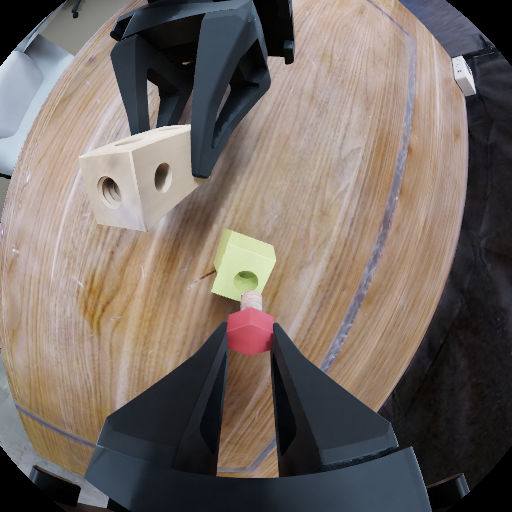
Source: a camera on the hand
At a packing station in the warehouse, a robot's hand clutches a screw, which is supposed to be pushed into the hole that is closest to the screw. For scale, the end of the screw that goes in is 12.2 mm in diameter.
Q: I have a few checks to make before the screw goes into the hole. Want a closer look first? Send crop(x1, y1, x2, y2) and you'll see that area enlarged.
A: crop(170, 260, 290, 380)
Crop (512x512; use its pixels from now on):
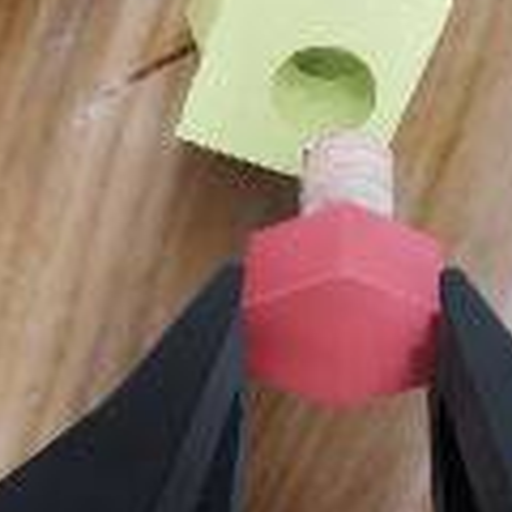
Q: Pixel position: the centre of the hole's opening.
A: [324, 93]
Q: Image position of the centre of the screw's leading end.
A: [347, 156]
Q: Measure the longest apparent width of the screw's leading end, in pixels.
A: 88
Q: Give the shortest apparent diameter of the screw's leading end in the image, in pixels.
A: 66
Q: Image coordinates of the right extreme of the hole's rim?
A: [377, 96]
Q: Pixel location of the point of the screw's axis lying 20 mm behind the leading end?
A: [344, 263]
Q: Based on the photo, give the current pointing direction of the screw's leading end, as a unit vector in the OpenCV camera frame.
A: [0.00, -0.51, 0.86]
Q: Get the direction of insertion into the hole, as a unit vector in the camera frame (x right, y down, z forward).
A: [0.00, -0.38, 0.93]
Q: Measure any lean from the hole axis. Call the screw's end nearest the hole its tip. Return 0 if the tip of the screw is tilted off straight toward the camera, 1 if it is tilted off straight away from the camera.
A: 0
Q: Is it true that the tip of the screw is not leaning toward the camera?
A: No
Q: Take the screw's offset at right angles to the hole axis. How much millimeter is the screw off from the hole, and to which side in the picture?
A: 4.0 mm to the right
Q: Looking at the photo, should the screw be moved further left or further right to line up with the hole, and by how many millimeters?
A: Further left, 4.0 mm
